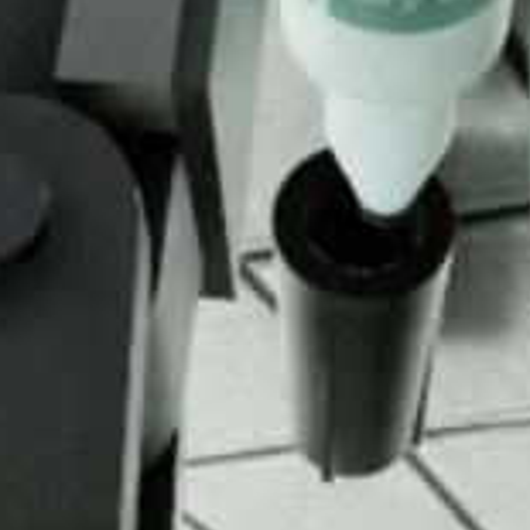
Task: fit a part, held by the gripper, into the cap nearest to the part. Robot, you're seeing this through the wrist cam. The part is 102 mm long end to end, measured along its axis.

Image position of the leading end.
(384, 208)
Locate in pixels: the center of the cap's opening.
(363, 217)
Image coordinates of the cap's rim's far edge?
(367, 166)
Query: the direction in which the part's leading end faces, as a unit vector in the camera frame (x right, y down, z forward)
[0.01, 0.54, 0.84]
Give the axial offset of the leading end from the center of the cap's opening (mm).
2.2 mm
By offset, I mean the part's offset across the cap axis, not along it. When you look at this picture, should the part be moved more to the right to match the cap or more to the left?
left
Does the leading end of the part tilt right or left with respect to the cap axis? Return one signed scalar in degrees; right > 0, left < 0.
+1
